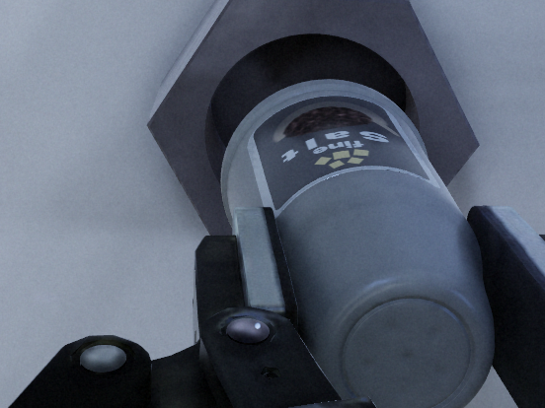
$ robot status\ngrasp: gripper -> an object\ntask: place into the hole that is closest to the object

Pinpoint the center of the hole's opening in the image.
(311, 136)

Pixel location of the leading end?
(322, 175)

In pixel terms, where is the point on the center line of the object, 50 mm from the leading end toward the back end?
(373, 287)

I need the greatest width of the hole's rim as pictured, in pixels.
215 px

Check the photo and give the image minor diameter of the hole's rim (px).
197 px

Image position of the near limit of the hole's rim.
(299, 34)

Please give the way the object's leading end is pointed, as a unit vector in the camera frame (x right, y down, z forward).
[-0.04, -0.23, 0.97]

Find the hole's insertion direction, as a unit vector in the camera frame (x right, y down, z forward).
[0.08, -0.28, 0.96]

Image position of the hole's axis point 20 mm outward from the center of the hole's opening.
(315, 172)

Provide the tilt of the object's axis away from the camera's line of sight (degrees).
24.0°

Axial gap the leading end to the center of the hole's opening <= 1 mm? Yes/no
no

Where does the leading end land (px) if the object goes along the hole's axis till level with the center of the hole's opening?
(319, 151)

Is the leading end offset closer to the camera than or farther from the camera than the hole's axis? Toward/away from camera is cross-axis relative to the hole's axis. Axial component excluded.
farther

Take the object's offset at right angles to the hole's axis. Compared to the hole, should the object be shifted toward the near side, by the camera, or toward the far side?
Toward the near side, 4.0 mm.

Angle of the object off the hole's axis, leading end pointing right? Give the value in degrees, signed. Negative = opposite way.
-7.2

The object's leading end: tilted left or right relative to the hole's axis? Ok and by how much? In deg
left, 7.2°

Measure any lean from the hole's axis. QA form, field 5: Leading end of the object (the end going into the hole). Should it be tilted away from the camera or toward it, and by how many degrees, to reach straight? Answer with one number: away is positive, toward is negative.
-2.0°

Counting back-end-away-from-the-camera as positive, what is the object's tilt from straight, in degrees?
-2.0 degrees
